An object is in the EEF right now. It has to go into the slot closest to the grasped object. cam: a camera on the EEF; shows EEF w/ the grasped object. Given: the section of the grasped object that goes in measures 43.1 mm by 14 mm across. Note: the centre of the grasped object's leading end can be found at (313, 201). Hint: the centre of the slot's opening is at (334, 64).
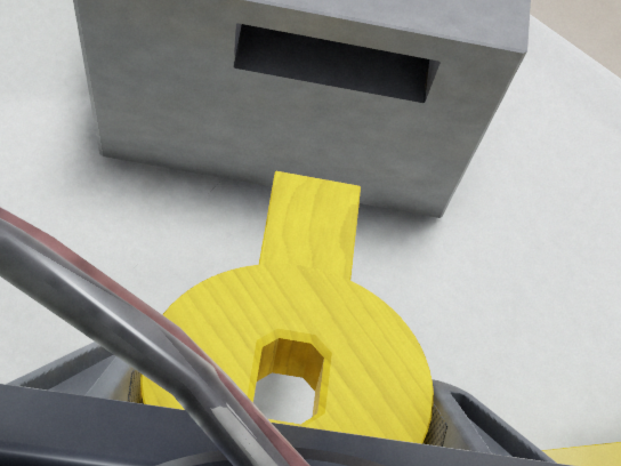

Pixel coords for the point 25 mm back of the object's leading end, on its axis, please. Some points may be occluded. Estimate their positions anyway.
(300, 291)
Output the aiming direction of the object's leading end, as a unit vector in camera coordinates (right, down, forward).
[0.10, -0.81, 0.58]
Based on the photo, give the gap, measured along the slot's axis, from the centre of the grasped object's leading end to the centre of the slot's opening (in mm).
33.5
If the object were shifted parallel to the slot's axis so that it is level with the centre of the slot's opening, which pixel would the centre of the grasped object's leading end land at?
(332, 71)
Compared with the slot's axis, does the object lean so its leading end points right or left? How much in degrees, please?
0.2 deg left
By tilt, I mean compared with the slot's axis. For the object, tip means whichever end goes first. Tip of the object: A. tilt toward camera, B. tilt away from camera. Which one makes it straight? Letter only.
A
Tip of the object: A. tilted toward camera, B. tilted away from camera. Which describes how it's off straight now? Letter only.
B
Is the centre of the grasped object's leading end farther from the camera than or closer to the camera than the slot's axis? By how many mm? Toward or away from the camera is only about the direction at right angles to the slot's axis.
2.3 mm farther
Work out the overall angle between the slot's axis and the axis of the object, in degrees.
15.0
